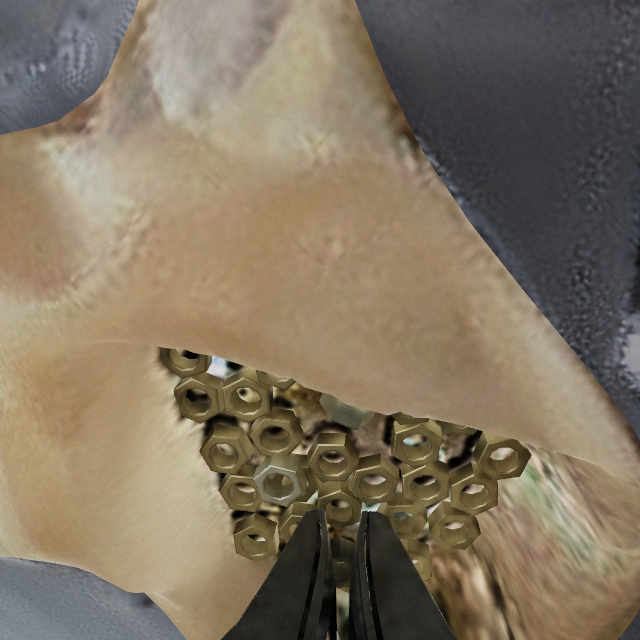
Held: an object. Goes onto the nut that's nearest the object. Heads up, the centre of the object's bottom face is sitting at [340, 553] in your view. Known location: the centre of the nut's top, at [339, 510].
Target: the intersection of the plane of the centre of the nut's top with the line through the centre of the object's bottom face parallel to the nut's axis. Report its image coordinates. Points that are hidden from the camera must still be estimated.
[342, 530]
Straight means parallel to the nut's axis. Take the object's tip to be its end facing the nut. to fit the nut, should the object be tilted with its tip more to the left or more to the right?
right
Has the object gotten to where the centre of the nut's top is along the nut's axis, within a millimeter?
no
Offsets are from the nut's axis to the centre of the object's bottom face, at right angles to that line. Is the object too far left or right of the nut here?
right
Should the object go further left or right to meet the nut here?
left
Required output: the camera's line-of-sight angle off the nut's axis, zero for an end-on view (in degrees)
42 degrees
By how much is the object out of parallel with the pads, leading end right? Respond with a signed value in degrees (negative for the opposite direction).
0
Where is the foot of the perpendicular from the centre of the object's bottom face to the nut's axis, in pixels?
[337, 533]
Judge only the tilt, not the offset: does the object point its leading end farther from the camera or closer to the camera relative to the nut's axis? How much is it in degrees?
closer, 7 degrees
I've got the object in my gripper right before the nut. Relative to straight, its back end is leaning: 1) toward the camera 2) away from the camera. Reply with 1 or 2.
2
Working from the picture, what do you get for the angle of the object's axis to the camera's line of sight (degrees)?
53 degrees
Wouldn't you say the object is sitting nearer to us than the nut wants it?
No
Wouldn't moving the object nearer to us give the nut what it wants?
Yes
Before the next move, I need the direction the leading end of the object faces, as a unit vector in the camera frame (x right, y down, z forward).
[0.04, -0.50, 0.86]
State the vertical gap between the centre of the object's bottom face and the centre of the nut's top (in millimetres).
5.5 mm
